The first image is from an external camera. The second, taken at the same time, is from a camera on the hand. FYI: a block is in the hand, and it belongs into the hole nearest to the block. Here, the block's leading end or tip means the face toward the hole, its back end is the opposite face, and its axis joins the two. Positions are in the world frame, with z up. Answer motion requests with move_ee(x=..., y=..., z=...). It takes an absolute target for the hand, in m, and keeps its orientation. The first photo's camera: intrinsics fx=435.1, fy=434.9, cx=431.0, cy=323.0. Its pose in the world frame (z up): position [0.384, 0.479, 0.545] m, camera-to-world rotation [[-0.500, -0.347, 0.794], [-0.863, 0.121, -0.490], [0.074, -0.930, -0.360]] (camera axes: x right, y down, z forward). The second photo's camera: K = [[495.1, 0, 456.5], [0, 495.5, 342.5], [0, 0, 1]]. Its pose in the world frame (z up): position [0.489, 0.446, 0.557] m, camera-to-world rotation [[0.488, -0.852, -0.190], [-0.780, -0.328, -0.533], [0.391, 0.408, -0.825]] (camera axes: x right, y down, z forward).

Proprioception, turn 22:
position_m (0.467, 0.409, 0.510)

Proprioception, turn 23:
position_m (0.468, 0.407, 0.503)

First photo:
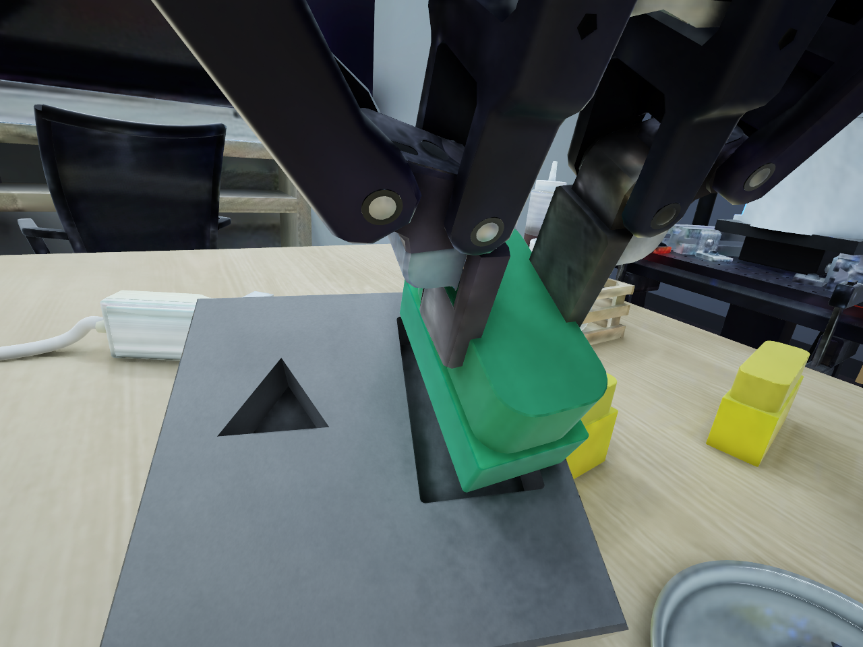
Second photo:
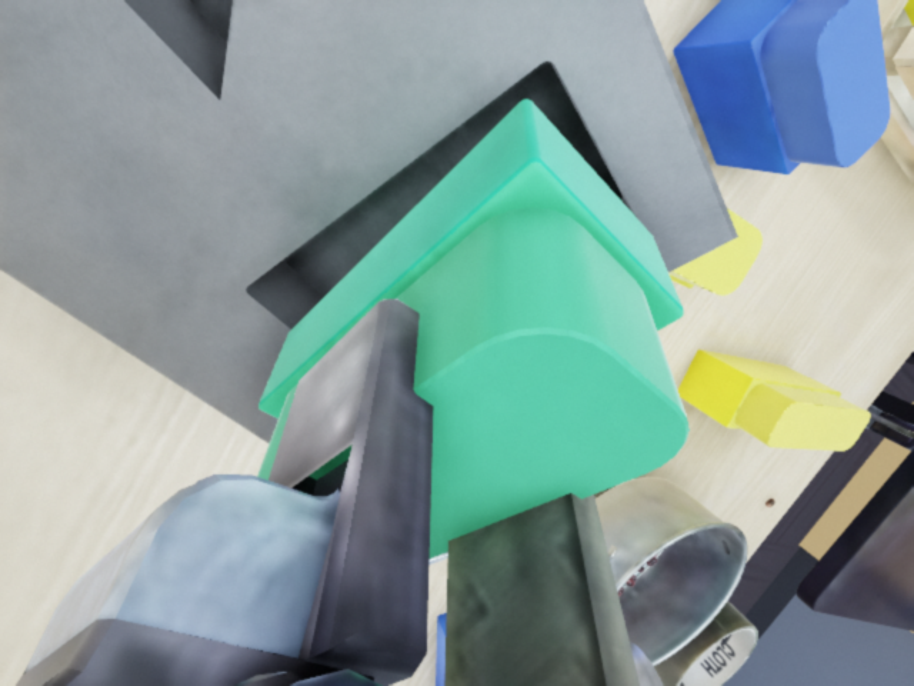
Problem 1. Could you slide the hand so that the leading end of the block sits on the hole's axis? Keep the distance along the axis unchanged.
move_ee(x=0.469, y=0.410, z=0.503)

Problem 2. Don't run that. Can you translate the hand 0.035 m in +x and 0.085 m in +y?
move_ee(x=0.503, y=0.492, z=0.503)

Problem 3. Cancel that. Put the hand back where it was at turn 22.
move_ee(x=0.467, y=0.409, z=0.510)
